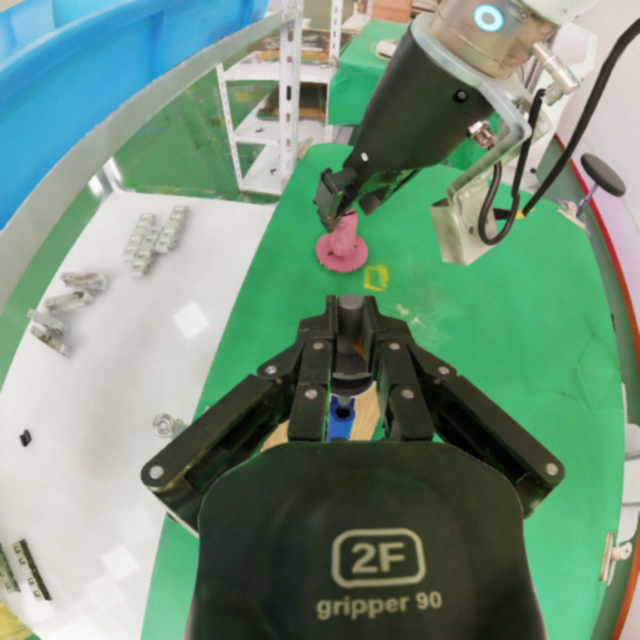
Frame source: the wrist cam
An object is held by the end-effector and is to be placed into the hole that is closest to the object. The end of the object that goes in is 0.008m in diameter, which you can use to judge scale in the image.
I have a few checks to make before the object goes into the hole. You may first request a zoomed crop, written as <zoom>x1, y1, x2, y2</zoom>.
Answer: <zoom>290, 370, 390, 470</zoom>
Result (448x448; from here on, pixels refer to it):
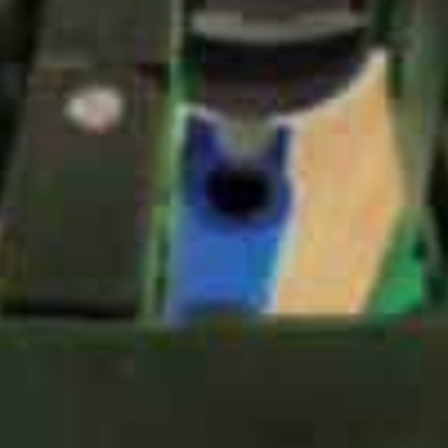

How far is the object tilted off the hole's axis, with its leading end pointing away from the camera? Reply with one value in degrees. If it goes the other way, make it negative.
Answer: 2

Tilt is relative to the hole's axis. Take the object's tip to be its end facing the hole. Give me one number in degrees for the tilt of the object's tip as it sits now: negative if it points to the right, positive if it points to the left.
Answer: -5°

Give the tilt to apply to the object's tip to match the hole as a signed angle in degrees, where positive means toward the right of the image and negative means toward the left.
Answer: -5°

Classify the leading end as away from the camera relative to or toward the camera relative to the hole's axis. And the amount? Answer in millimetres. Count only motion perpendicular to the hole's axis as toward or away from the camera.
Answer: Away, 5 mm

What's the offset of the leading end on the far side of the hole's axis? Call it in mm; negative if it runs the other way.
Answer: 5
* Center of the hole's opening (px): [236, 190]
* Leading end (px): [243, 142]
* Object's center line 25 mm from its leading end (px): [251, 25]
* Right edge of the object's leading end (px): [270, 146]
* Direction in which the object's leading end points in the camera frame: [0.01, 0.81, 0.59]
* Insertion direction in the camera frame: [-0.09, 0.81, 0.58]
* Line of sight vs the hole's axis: 39°
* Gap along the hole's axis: 5 mm
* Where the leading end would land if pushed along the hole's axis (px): [238, 164]
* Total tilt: 6°
